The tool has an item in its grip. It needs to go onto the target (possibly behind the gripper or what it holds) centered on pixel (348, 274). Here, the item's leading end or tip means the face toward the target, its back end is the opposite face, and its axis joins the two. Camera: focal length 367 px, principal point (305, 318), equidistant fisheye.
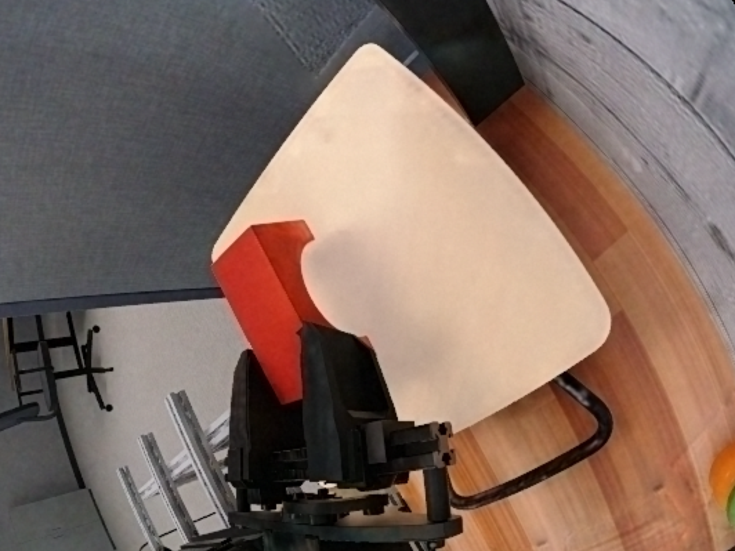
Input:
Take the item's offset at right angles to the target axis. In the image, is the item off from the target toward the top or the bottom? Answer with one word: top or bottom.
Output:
bottom

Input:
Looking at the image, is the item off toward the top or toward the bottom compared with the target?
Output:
It's off toward the bottom of the image.

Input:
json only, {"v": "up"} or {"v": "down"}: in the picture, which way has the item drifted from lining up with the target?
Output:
{"v": "down"}

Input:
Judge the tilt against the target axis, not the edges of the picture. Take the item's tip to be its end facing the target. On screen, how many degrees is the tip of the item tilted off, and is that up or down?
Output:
10°, up

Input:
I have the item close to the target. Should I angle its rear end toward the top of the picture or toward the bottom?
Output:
Top

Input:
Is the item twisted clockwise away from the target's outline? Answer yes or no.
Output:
Yes

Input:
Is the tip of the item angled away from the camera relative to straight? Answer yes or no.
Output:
yes

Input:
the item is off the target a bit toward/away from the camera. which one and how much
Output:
away, 8.6 mm
